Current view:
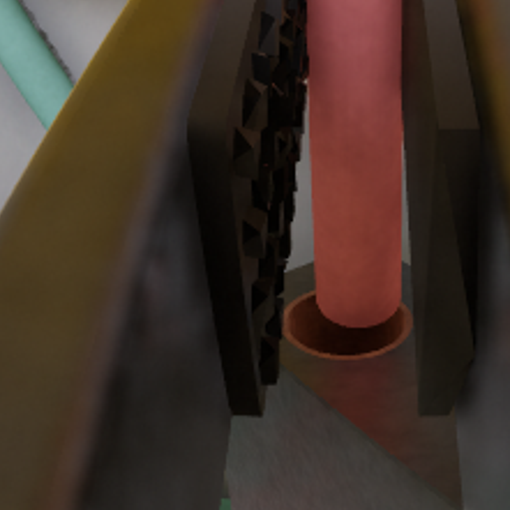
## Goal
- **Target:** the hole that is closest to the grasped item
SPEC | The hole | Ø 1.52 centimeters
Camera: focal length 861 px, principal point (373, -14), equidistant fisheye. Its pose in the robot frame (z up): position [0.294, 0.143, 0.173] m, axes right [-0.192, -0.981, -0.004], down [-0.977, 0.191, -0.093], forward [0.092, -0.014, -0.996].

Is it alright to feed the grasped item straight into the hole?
Not yet. Tilt the grasped item's tail end 14° away from the camera, pivoting on its leading end. Then push it straight in.
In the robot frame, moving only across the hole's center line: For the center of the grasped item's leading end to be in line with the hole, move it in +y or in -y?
+y
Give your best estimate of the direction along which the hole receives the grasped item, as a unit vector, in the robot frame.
[-0.93, 0.19, -0.31]
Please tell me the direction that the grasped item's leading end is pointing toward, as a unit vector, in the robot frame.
[-0.84, 0.17, -0.52]
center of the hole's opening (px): (346, 320)
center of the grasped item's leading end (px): (358, 298)
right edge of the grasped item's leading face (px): (400, 297)
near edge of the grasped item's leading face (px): (359, 329)
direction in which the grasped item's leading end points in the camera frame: [0.00, 0.90, 0.44]
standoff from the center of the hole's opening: 3 mm
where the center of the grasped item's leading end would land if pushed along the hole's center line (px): (358, 317)
